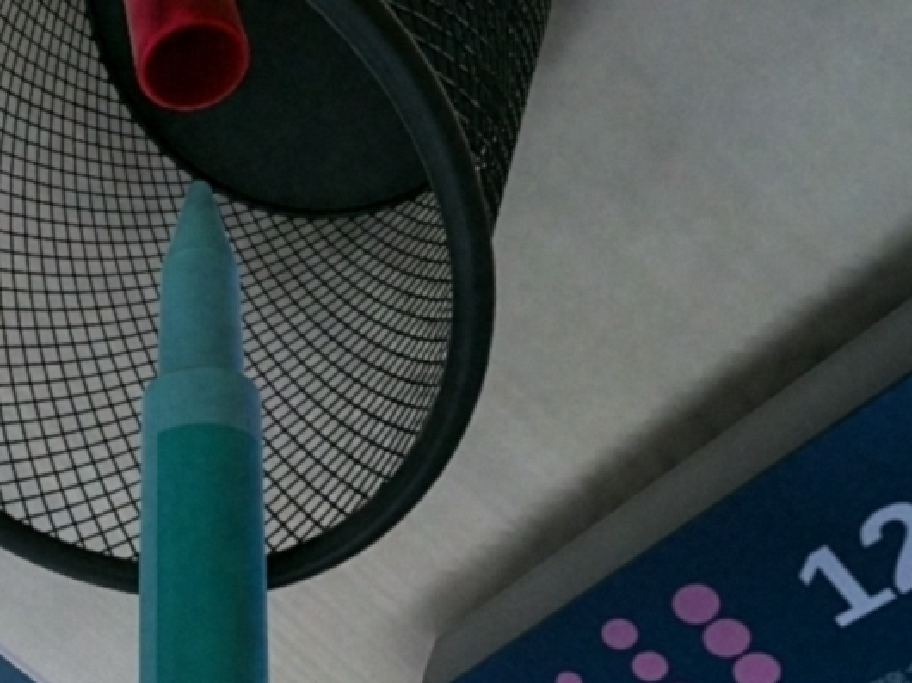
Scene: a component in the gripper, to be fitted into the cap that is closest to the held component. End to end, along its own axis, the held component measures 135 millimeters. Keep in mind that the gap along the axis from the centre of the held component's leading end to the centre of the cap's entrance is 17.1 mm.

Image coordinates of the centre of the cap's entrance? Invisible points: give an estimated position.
(193, 66)

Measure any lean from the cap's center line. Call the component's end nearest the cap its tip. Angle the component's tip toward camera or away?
away

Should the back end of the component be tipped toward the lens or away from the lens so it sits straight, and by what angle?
Toward the lens, 2°

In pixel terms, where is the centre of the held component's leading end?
(199, 186)

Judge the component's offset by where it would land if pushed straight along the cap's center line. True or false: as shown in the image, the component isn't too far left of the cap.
False

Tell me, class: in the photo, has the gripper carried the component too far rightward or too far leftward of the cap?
It has carried it too far leftward.

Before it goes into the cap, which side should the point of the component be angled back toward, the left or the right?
It should be angled back toward the left.

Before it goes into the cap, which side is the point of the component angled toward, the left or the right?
It's angled toward the right.

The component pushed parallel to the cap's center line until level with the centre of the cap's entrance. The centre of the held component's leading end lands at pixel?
(179, 99)

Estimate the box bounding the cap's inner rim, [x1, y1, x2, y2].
[146, 26, 240, 104]

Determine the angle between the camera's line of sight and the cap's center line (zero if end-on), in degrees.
43

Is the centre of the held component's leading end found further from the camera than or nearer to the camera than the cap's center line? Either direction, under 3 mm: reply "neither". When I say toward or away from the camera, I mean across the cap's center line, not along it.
Further

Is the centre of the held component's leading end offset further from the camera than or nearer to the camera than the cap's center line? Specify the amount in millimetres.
5.2 mm further
